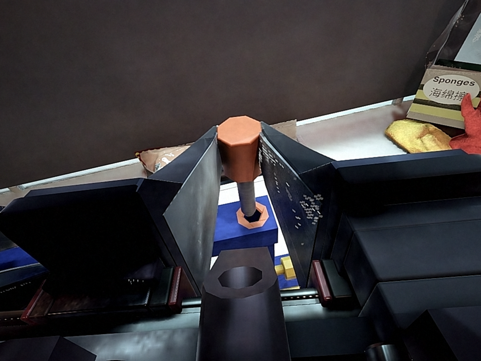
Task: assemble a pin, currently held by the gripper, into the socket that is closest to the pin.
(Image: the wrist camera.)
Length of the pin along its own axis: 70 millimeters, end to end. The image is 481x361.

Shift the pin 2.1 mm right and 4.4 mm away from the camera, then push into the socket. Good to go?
No. Tilt the pin's tail end 3.0° away from the camera, pivoting on its leading end. Then make that move, and slide it straight in.
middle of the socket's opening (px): (252, 214)
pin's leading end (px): (248, 212)
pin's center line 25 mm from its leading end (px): (246, 190)
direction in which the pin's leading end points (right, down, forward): [0.09, 0.63, 0.77]
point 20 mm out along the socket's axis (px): (250, 197)
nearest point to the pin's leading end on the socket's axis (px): (251, 206)
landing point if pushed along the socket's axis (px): (250, 220)
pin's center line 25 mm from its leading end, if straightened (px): (245, 188)
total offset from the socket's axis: 4.9 mm
